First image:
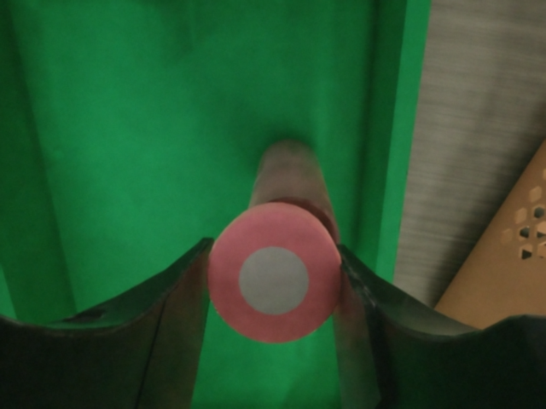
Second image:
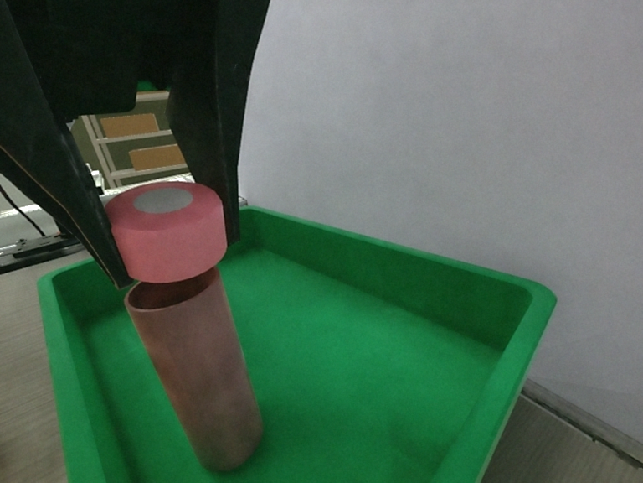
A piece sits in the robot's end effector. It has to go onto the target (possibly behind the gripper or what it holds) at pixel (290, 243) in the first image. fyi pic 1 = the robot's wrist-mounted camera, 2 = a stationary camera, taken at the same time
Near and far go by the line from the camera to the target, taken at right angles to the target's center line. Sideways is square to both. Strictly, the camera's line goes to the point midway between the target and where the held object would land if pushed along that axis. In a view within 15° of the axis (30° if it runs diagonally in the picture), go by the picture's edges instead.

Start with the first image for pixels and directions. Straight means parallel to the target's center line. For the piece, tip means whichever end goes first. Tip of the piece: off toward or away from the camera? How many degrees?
Away, 15°

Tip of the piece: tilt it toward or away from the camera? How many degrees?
Toward, 15°

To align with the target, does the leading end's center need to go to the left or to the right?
Right

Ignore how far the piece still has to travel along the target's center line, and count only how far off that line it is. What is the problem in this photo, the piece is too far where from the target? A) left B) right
A

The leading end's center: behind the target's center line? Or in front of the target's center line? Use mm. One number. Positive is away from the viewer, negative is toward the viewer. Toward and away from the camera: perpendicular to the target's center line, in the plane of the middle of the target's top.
-0.6

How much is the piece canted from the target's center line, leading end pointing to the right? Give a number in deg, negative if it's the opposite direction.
+1

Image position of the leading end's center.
(276, 260)

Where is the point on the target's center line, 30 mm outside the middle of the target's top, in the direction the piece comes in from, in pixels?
(291, 283)

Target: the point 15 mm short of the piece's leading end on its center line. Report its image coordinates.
(274, 272)

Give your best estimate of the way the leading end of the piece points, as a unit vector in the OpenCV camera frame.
[0.04, -0.10, 0.99]

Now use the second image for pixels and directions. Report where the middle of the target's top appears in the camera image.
(174, 283)

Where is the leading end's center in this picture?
(175, 249)

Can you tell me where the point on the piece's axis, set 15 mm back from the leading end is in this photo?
(169, 220)

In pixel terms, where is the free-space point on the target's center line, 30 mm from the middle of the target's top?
(152, 224)

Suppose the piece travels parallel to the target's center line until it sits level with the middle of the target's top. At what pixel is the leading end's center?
(186, 279)

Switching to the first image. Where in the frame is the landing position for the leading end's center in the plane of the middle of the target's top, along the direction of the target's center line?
(277, 241)

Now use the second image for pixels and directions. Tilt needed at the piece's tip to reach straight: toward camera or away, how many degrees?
Toward, 15°

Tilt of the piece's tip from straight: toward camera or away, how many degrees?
Away, 15°
